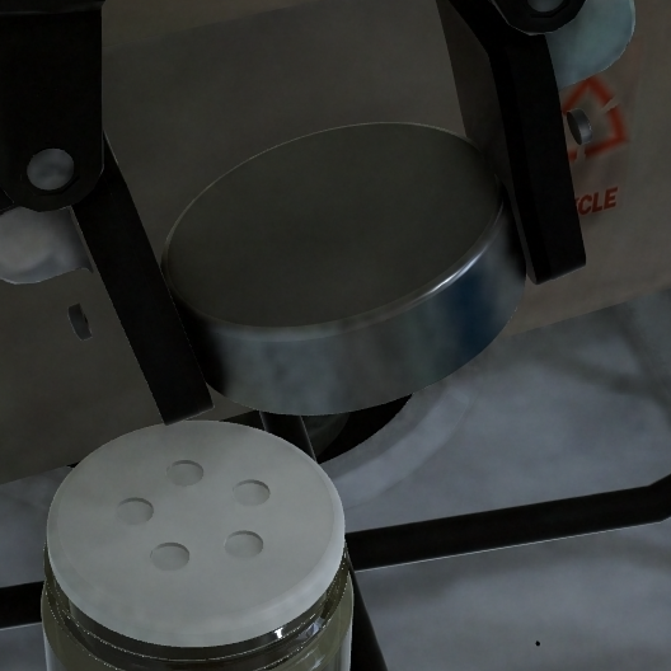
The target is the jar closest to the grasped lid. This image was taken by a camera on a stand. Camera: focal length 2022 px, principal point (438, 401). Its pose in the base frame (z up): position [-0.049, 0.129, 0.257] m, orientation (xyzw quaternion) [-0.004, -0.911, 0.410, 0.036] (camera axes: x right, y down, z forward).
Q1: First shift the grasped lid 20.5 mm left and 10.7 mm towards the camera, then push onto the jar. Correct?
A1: No. Swing the grasped lid's upper end 16° right and 3° towards the camera, pivoting on its leading end. Then make that move, and guide it straight on.

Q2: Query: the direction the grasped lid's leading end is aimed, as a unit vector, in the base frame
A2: [-0.28, 0.04, -0.96]

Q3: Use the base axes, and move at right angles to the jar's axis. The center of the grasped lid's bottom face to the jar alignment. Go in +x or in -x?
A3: +x

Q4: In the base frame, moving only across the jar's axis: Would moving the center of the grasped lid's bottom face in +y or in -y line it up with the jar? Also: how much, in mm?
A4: +y, 11.0 mm

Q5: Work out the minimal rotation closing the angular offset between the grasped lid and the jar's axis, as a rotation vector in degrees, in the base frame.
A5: [-2, -16, 0]

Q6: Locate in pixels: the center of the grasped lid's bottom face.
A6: (356, 302)

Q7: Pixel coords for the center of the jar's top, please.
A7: (196, 514)

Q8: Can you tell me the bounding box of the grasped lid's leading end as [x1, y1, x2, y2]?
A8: [189, 199, 526, 417]

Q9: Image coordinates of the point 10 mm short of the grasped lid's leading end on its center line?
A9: (336, 239)

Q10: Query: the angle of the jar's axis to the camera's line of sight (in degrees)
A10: 45°

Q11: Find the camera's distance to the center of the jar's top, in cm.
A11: 27.1 cm

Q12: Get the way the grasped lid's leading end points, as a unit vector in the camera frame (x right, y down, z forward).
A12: [0.22, 0.75, 0.62]

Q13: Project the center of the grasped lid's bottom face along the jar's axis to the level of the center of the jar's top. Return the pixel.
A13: (349, 461)
